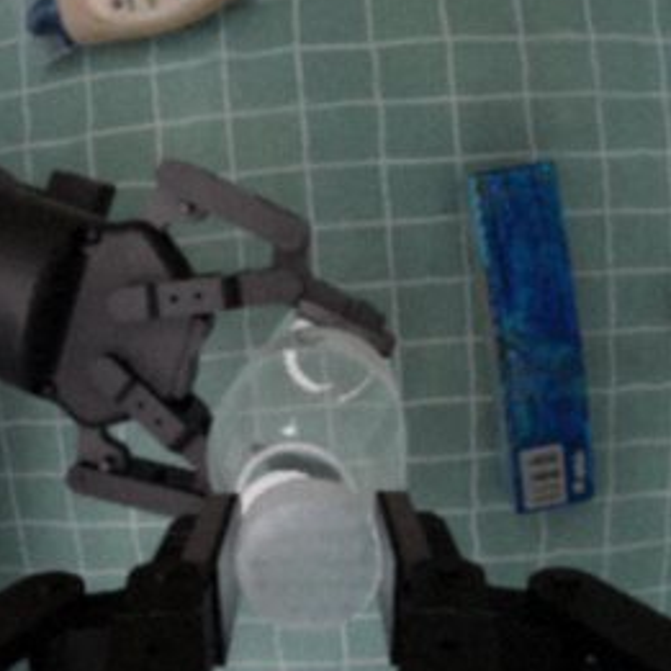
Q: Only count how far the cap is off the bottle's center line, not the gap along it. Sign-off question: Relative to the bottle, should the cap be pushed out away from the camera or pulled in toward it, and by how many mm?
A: Out away from the camera, 1.3 mm
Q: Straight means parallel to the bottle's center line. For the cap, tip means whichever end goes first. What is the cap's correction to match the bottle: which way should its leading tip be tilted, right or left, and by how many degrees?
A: Right, 4 degrees
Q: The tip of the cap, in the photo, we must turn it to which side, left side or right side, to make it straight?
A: right
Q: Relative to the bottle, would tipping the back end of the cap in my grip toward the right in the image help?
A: No
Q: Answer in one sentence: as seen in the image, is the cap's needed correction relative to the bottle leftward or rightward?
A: Its needed correction is leftward.
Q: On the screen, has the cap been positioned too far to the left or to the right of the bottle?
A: It has been positioned too far to the right.
